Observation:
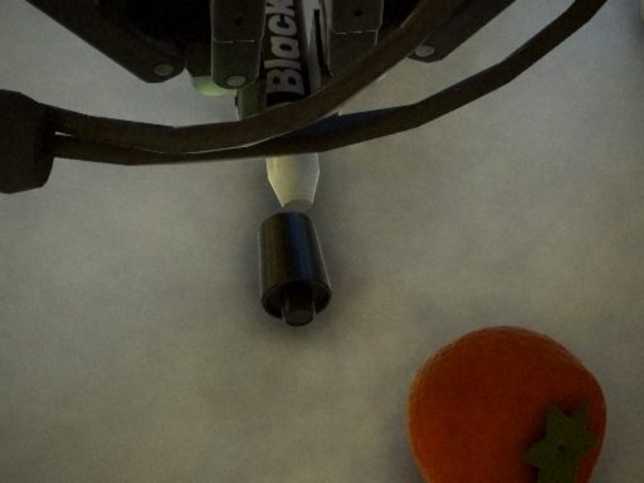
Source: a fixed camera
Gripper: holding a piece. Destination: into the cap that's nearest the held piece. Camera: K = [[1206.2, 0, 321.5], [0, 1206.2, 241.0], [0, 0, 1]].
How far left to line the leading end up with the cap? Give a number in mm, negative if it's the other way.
+4.0
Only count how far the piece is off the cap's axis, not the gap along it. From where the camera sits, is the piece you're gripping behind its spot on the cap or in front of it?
In front
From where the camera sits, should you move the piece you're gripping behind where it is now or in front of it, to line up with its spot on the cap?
Behind
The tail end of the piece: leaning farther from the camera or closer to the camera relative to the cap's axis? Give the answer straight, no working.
Closer
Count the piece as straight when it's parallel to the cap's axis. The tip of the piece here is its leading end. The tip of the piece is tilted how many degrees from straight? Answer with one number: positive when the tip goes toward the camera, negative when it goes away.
-12°
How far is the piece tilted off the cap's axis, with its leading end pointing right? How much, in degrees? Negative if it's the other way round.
-2
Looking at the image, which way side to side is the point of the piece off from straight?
Left
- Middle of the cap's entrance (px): (286, 229)
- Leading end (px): (297, 206)
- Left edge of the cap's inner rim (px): (259, 233)
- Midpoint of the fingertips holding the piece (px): (284, 114)
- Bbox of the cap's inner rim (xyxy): [259, 212, 312, 245]
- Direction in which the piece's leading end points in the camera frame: [0.12, 0.90, -0.42]
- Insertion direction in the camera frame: [0.13, 0.79, -0.60]
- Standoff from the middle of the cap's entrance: 6.1 mm
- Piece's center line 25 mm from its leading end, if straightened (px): (287, 138)
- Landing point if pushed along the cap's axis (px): (300, 223)
